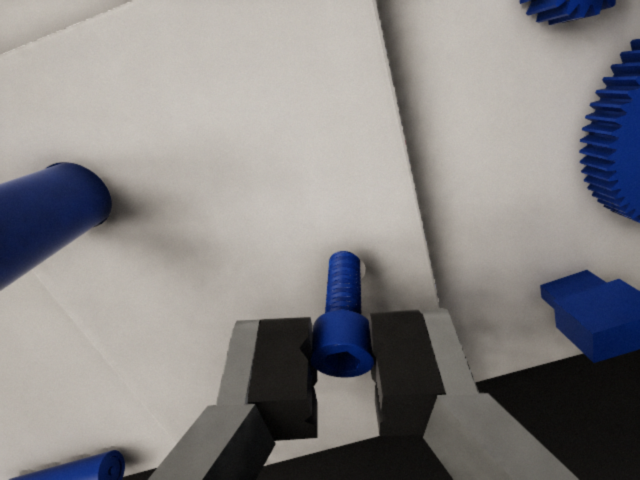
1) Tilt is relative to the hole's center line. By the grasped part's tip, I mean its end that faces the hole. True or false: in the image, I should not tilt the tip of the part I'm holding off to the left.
False
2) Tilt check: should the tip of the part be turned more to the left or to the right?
left
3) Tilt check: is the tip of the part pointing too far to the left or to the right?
right
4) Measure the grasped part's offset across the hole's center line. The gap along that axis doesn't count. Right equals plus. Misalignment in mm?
-1 mm
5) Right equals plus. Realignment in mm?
1 mm
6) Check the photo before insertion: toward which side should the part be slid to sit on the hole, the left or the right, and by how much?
The right, 1 mm
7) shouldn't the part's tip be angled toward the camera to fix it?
no
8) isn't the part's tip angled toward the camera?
yes
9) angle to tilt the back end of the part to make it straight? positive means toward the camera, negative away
+13.1°
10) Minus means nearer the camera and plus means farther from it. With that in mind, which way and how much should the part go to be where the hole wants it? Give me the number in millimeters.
+7 mm
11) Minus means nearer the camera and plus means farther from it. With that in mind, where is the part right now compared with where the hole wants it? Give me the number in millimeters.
-7 mm
